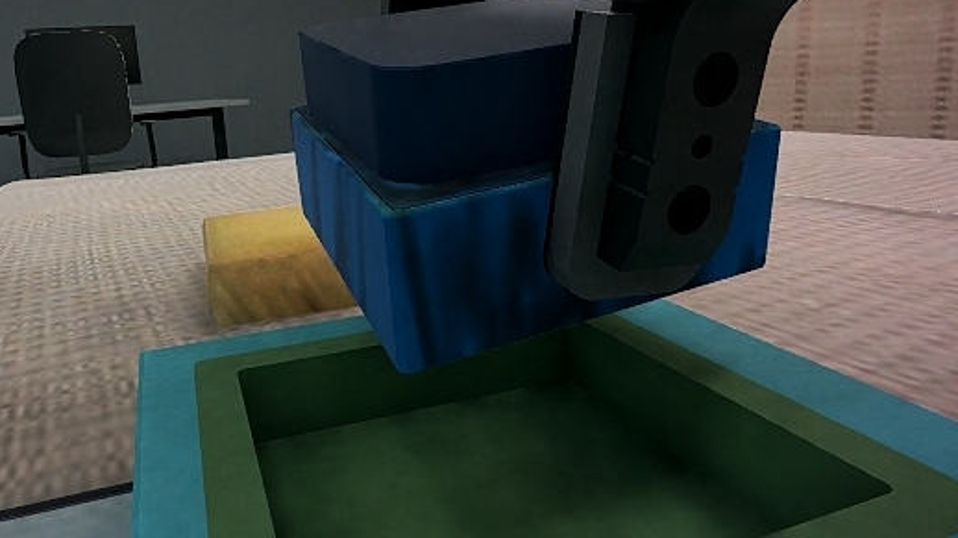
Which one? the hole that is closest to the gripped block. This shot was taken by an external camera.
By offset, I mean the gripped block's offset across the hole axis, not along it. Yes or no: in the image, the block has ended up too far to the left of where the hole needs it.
No

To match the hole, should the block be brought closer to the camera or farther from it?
Closer

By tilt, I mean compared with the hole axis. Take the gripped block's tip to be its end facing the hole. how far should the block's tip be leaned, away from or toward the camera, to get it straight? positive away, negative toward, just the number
-11°
